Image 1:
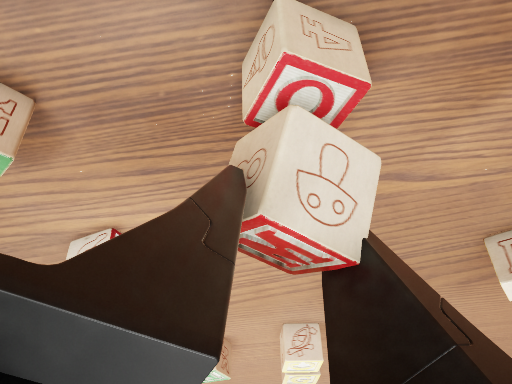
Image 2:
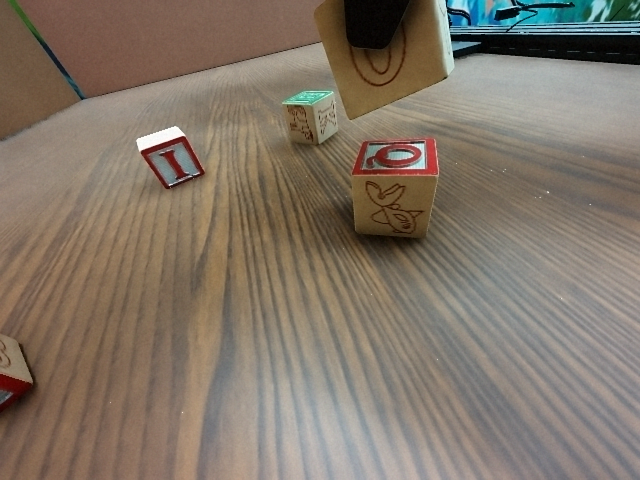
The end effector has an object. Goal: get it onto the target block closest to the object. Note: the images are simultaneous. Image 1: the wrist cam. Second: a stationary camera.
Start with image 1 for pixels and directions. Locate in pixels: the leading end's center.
(305, 149)
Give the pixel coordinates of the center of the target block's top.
(305, 105)
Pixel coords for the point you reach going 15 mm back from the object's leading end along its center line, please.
(292, 197)
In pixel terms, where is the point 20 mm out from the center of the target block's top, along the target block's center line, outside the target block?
(311, 154)
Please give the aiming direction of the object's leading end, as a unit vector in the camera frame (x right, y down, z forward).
[0.27, -0.88, 0.40]
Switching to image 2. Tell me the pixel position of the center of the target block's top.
(395, 154)
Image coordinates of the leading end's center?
(402, 95)
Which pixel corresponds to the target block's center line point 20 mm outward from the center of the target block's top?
(398, 97)
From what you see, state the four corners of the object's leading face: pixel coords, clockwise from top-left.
(347, 122), (373, 105), (455, 68), (448, 78)
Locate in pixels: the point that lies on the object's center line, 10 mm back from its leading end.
(394, 61)
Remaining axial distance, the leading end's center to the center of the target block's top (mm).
20.0 mm
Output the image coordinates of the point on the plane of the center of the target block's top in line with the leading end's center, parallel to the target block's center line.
(398, 151)
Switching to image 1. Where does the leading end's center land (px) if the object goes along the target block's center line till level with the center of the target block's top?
(299, 100)
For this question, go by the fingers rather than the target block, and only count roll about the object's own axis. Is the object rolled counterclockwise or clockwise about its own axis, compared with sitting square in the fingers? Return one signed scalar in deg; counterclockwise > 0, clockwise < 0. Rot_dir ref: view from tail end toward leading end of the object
-10
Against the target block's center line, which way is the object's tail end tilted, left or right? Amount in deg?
19 degrees left
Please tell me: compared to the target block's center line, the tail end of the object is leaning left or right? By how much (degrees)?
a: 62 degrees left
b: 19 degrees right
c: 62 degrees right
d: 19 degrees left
d
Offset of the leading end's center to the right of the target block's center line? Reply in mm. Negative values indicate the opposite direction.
-1.4
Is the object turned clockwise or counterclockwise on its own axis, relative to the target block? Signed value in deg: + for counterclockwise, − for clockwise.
-9
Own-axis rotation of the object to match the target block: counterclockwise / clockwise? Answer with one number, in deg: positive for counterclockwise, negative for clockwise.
9
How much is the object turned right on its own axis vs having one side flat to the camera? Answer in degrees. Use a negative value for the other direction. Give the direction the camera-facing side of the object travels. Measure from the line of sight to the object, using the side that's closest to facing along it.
29
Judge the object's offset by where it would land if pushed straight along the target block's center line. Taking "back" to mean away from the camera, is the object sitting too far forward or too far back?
too far forward
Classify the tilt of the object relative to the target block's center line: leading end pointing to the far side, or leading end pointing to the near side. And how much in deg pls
10 degrees to the near side
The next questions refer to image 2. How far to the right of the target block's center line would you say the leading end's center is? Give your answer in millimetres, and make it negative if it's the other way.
1.1
